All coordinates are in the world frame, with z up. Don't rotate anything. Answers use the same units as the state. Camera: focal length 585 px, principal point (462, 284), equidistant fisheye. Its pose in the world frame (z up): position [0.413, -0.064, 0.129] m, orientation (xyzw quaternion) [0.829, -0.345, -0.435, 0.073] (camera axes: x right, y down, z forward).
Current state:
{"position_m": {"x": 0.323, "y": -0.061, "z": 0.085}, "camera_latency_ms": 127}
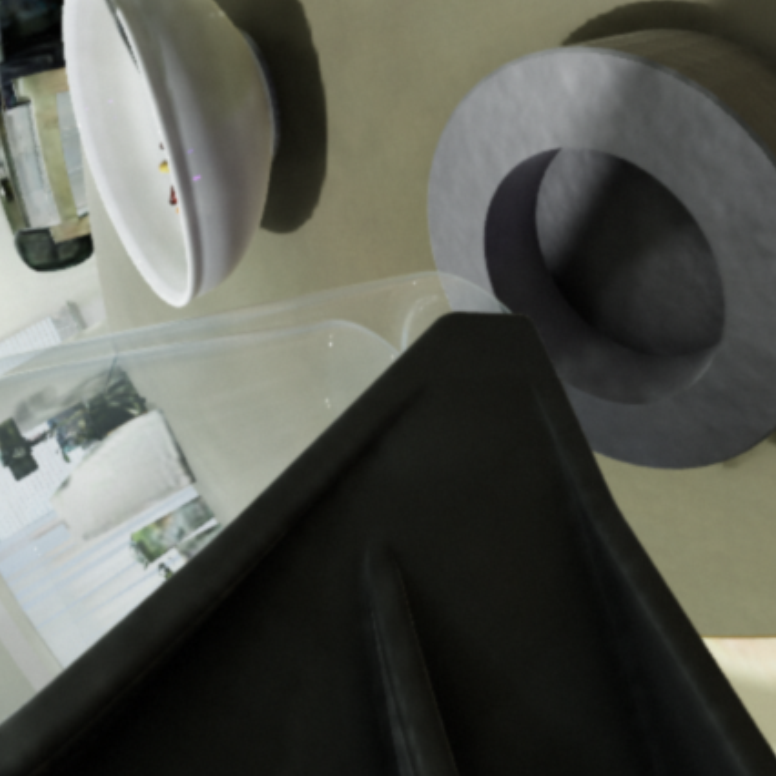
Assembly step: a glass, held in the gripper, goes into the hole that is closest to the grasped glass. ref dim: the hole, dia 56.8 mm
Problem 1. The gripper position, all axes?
{"x": 0.323, "y": -0.061, "z": 0.085}
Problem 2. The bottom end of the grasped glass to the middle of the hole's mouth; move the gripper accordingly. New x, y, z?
{"x": 0.333, "y": -0.059, "z": 0.053}
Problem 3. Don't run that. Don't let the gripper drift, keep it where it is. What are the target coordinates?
{"x": 0.323, "y": -0.061, "z": 0.085}
